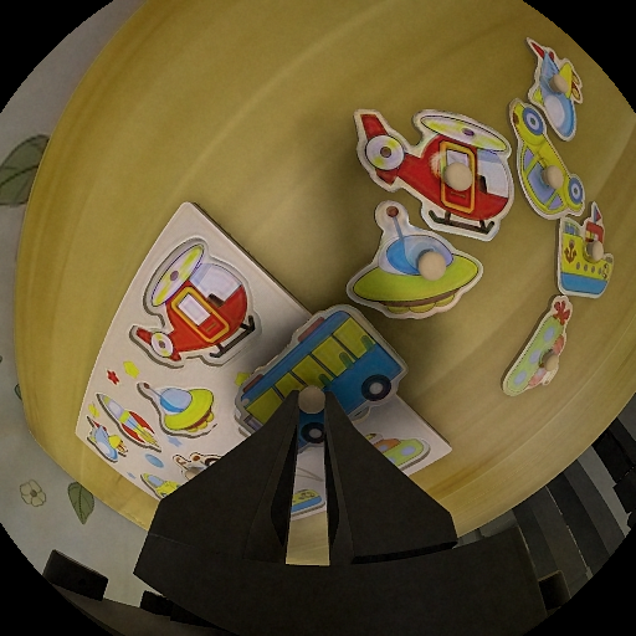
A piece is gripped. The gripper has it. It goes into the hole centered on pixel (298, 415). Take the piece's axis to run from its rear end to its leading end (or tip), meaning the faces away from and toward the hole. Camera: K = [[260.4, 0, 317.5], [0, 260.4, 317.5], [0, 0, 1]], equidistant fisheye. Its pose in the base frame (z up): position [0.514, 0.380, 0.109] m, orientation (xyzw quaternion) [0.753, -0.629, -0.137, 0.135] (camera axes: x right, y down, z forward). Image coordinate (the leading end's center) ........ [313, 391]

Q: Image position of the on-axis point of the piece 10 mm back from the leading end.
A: [312, 403]

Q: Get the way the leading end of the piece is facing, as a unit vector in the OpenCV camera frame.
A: [0.02, -0.23, 0.97]

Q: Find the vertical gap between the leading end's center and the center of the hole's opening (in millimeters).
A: 10.2 mm

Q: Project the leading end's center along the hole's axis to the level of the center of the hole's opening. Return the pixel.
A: [314, 378]

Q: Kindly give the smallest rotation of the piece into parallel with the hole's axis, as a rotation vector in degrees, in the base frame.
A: [1, -9, 0]

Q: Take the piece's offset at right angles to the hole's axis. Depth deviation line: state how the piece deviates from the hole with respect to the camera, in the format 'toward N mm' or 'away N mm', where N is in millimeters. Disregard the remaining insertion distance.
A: toward 26.0 mm

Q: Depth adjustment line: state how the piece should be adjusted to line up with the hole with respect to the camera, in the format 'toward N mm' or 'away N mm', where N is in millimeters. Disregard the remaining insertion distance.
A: away 26.0 mm

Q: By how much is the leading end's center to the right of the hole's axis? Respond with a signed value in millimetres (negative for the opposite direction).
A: 6.2

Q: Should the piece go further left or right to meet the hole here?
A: left

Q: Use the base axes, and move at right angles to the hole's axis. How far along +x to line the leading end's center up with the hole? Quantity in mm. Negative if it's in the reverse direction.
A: -26.3

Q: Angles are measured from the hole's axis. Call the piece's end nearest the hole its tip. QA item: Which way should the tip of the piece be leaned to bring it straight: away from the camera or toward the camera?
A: The tip should be leaned 9° toward the camera.

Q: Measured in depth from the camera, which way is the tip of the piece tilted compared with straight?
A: Away from the camera

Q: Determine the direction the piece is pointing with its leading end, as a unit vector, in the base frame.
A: [-0.15, -0.01, -0.99]
